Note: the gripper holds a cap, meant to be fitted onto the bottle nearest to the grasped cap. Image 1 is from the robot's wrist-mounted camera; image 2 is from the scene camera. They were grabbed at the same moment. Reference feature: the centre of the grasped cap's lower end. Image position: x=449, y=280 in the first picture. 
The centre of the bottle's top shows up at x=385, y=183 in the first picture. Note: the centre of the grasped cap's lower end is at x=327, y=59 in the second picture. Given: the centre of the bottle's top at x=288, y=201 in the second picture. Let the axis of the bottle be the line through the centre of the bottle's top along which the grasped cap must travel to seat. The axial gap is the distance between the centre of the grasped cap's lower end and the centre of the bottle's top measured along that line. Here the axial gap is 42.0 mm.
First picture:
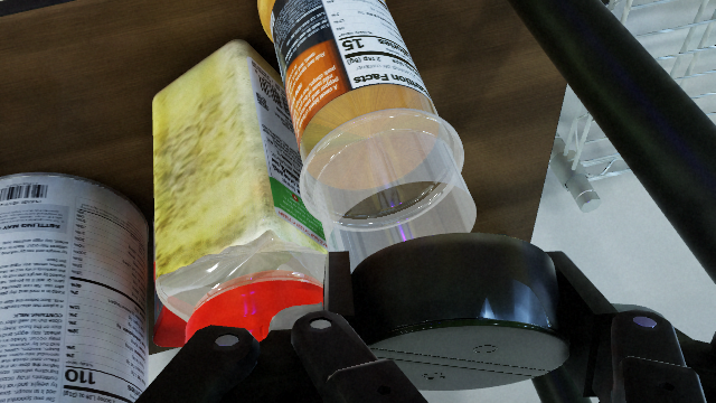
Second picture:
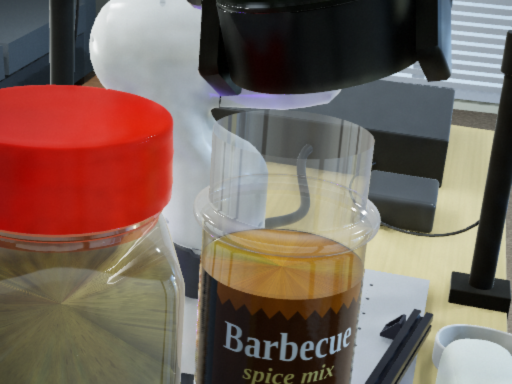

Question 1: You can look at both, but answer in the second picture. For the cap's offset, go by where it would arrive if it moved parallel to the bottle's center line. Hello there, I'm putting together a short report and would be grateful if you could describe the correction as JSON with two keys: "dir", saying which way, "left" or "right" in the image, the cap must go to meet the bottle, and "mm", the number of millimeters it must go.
{"dir": "left", "mm": 7}

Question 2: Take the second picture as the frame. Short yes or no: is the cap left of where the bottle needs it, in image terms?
No

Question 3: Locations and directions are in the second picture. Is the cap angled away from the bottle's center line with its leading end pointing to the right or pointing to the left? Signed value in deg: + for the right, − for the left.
+14

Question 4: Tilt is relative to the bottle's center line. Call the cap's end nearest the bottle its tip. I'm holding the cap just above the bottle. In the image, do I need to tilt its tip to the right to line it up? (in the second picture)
No

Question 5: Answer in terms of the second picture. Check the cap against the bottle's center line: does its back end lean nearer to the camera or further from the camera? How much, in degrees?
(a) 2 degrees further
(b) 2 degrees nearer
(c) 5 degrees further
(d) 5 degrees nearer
d

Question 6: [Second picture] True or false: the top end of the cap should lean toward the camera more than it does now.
False

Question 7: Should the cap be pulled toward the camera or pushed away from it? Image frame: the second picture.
pulled

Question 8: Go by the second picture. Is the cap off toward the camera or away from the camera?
away from the camera
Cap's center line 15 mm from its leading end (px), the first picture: x=455, y=334
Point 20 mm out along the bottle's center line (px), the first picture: x=403, y=231
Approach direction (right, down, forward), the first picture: [-0.23, -0.75, 0.62]
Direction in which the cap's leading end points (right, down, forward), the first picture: [-0.01, -0.85, 0.53]
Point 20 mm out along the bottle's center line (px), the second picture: x=294, y=135
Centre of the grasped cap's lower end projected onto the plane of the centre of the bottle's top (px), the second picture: x=313, y=200
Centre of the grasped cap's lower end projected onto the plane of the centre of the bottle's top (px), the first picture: x=406, y=170

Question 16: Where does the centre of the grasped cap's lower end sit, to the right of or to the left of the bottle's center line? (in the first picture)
Right
